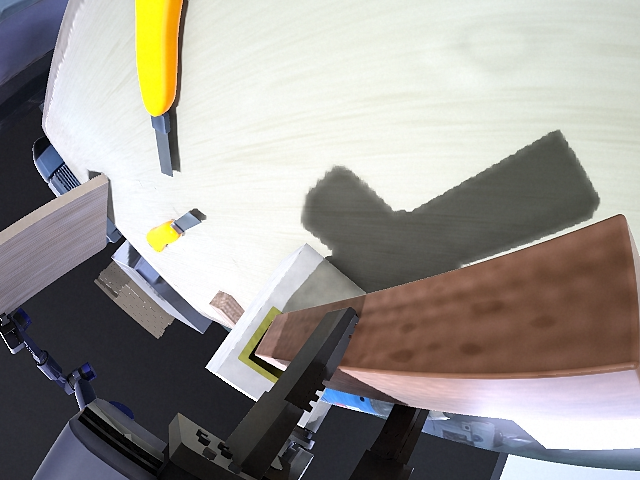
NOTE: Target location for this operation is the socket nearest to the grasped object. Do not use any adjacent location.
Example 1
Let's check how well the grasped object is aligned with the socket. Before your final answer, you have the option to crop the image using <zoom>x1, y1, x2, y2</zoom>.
<zoom>190, 160, 490, 460</zoom>
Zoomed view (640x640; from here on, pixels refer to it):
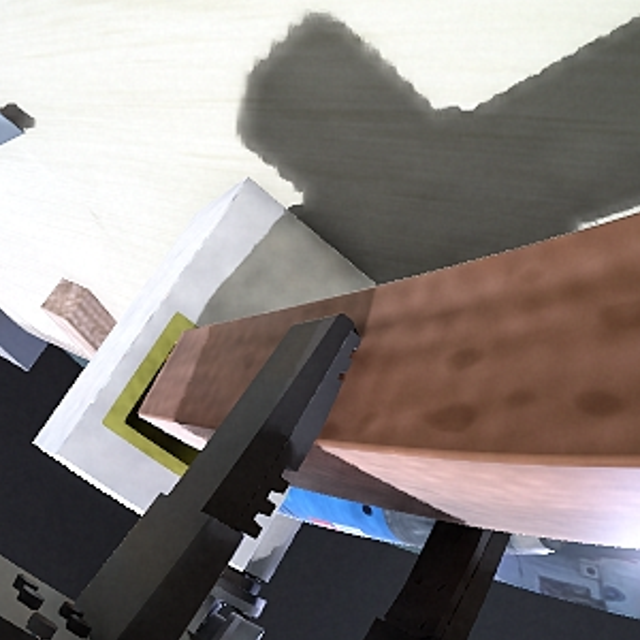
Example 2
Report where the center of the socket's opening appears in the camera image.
x=210, y=416
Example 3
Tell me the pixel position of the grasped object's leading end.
x=213, y=403
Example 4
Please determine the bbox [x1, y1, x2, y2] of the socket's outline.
[122, 331, 289, 497]
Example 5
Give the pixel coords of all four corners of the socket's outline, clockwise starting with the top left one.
x=183, y=331, x=289, y=408, x=237, y=497, x=122, y=422
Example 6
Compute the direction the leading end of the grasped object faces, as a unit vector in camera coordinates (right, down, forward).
[-0.45, 0.28, 0.85]
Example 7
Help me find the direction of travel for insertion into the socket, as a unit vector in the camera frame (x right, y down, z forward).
[-0.46, 0.31, 0.83]
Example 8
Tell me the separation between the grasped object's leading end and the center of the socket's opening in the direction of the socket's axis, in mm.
3.3 mm
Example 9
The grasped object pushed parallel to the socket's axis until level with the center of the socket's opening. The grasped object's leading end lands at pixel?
x=209, y=403
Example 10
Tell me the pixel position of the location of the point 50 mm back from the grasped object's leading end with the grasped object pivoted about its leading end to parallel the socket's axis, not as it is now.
x=292, y=403
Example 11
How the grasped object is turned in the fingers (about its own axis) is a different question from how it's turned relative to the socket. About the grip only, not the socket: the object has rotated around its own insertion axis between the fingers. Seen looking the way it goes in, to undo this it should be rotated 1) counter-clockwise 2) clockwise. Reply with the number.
2
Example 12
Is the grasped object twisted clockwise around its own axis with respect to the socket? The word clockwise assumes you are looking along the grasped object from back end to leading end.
no
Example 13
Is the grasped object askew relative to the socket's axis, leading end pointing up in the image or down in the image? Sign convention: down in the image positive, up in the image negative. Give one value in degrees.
-1
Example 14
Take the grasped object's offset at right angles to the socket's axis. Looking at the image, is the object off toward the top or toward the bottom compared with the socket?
It's off toward the top of the image.
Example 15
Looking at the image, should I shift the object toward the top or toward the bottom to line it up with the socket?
Shift it toward the bottom of the image.
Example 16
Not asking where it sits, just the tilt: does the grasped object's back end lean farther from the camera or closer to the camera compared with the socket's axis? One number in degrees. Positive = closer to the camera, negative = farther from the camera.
+1
